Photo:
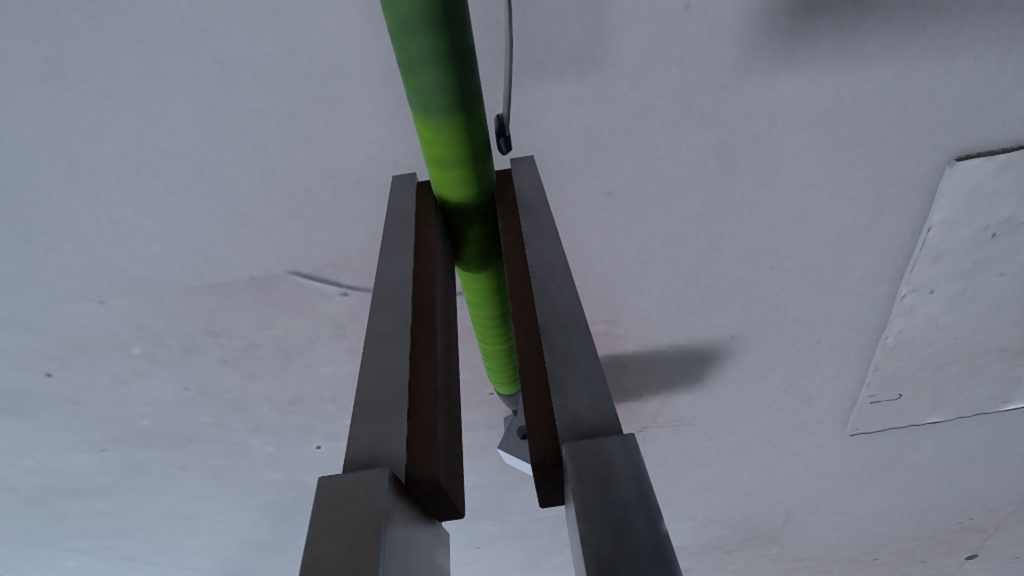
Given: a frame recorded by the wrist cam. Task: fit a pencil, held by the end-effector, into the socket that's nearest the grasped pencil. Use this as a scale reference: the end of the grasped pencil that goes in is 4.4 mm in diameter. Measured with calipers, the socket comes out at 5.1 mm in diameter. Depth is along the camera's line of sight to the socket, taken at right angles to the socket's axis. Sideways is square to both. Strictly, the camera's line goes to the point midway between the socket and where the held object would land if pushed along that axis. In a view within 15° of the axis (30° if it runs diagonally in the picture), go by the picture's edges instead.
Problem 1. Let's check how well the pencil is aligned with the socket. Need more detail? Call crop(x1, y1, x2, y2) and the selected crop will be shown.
crop(470, 370, 570, 470)
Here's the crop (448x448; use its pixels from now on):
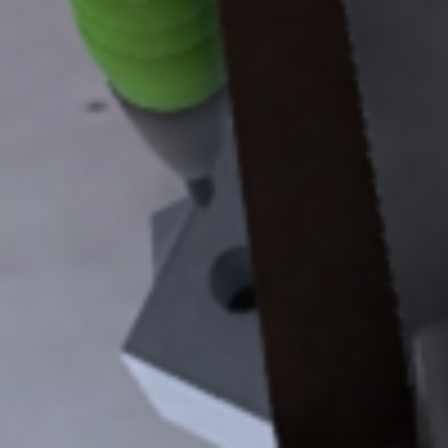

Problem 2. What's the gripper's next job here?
Swing the pencil's back end 5° left and 4° to the near side, pivoting on its leading end. Shift the pencil 2.5 mm to the far side. Then push it straight in.

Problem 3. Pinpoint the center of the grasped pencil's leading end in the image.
(204, 208)

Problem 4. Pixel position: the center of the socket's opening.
(240, 279)

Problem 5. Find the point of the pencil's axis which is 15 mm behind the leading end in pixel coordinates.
(183, 107)

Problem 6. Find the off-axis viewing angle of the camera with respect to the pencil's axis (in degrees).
24

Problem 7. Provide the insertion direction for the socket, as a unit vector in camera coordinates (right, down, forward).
[0.14, 0.53, 0.83]

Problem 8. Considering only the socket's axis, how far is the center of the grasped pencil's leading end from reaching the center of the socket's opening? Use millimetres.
25.4 mm

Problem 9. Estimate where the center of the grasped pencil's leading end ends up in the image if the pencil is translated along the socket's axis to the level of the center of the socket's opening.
(249, 310)
